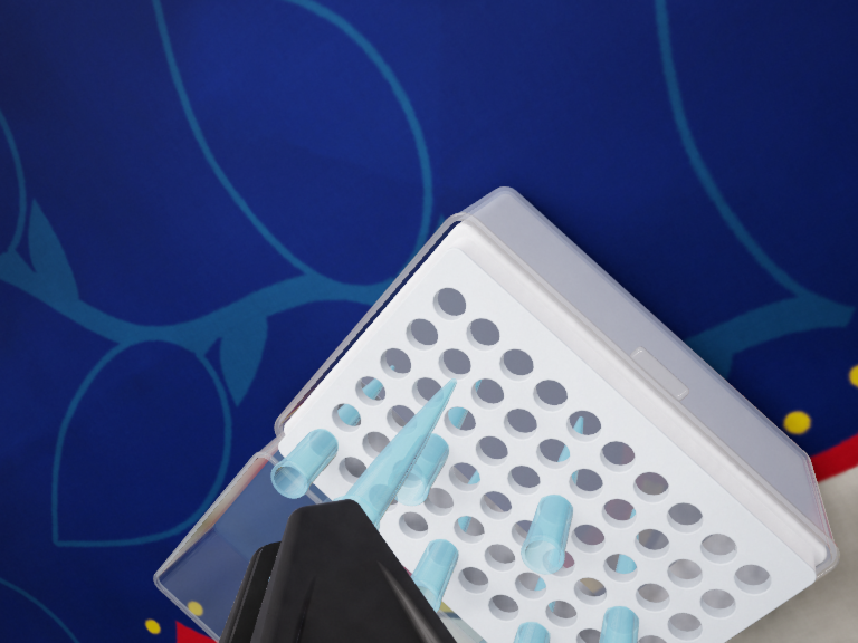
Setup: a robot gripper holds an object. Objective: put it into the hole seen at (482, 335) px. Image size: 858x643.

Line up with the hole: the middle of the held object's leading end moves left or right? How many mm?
1.5 mm right
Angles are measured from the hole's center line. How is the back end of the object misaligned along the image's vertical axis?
Tilted down
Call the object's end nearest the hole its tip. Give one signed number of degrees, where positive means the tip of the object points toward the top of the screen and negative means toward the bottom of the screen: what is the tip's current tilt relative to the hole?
3
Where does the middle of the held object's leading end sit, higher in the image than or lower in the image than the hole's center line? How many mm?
3.8 mm lower
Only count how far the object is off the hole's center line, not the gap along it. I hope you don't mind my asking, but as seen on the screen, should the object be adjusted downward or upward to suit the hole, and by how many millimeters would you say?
Upward, 3.8 mm
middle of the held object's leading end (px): (453, 381)
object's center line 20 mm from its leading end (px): (422, 425)
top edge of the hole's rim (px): (483, 318)
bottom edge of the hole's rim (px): (482, 351)
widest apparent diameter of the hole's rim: 34 px
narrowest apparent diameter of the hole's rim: 31 px
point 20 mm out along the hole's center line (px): (459, 366)
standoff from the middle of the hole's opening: 19.3 mm
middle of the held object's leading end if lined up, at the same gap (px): (460, 365)
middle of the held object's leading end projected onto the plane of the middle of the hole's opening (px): (476, 349)
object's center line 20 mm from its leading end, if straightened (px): (425, 421)
